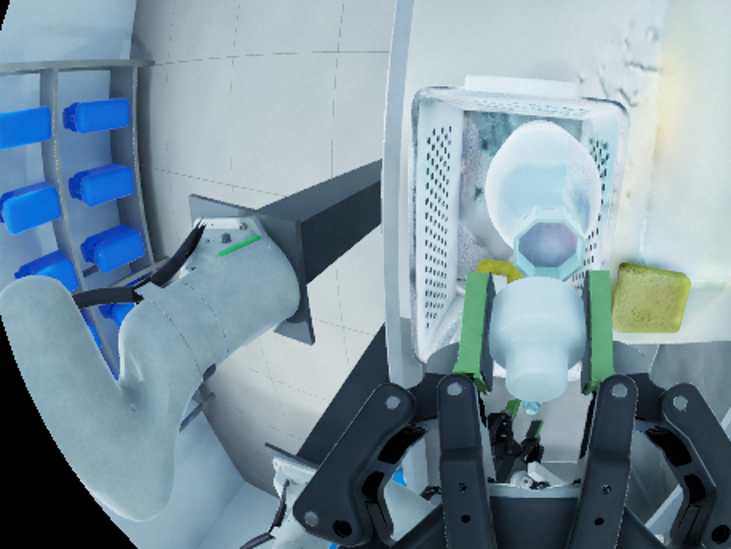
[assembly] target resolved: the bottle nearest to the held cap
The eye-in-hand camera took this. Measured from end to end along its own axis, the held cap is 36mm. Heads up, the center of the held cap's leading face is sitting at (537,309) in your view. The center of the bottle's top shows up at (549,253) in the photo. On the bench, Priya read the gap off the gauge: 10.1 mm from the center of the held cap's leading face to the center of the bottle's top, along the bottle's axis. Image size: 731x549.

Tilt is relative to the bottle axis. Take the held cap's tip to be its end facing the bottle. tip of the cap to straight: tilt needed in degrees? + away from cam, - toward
+11°
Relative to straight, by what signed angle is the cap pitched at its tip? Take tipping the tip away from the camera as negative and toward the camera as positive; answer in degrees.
+11°
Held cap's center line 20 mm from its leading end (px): (537,350)
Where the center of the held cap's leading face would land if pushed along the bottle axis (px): (537,296)
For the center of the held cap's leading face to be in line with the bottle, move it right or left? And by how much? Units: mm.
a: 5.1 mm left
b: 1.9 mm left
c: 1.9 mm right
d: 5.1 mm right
d
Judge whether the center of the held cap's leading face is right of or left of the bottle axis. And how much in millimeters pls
5.1 mm left
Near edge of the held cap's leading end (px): (535,274)
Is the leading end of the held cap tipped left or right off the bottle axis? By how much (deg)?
1° right
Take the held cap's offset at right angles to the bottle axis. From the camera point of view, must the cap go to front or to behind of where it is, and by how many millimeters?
To front, 18.8 mm
